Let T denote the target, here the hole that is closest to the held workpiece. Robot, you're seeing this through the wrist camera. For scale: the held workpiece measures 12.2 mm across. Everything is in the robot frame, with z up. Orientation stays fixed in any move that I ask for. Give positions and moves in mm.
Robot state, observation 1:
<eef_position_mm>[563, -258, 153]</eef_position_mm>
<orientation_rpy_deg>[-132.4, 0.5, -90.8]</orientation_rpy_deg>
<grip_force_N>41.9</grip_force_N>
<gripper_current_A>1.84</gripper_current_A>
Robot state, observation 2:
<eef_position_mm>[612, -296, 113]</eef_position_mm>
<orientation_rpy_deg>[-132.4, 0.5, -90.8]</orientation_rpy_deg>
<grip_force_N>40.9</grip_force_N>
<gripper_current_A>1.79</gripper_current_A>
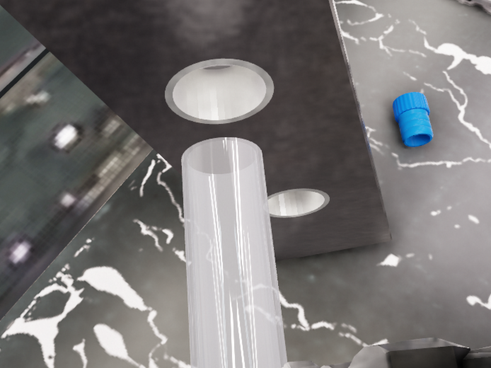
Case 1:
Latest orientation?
[-132.4, 0.5, -90.8]

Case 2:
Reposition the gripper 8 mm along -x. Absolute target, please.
[604, -296, 113]

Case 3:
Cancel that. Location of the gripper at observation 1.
[563, -258, 153]
